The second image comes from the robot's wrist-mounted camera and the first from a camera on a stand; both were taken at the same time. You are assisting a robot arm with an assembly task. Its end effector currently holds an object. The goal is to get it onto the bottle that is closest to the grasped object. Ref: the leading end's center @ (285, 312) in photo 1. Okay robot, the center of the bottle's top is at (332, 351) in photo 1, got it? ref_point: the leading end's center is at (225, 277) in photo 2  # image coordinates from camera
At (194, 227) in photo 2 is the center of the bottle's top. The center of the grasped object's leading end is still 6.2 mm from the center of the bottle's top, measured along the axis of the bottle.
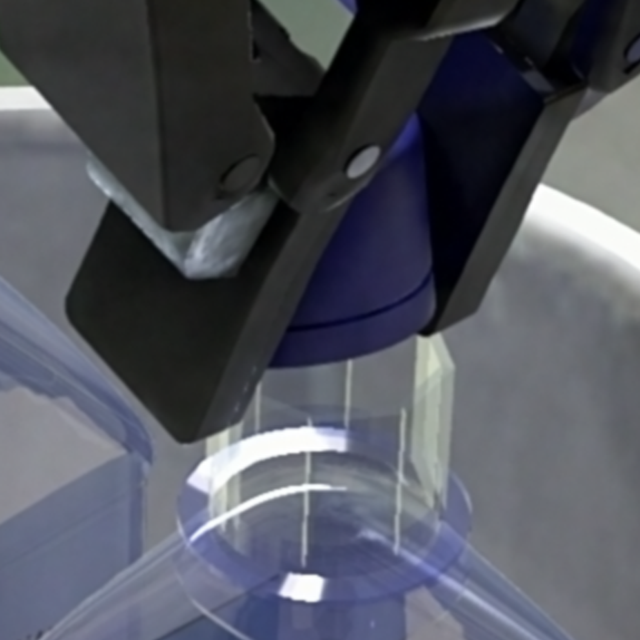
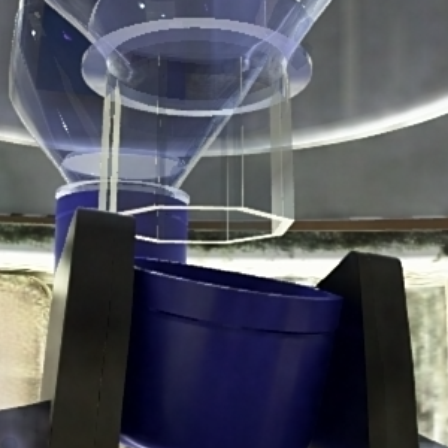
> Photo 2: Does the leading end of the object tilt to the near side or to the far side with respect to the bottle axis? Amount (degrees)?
Near side, 12 degrees
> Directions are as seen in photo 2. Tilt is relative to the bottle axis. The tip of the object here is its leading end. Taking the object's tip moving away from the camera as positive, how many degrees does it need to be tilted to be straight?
12°
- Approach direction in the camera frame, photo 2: [0.02, -0.93, 0.36]
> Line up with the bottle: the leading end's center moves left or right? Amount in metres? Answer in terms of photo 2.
Left, 0.0041 m
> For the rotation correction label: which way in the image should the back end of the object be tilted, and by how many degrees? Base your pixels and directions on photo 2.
Right, 10°
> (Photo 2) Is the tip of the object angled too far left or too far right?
Too far right
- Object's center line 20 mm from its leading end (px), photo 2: (199, 419)
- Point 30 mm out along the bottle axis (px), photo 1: (343, 116)
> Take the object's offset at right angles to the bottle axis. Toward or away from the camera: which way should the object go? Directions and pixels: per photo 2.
Toward the camera
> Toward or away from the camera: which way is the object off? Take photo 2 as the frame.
Away from the camera
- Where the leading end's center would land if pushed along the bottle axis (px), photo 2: (226, 232)
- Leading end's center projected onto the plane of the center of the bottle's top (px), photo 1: (283, 360)
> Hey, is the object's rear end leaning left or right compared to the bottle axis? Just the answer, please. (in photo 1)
Left
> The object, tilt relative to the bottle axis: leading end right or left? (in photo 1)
Right
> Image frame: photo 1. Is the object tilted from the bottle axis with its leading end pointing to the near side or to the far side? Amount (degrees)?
Near side, 14 degrees
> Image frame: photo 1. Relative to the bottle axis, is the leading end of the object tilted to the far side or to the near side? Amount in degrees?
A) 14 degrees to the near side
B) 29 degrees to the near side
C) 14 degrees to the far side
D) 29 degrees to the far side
A
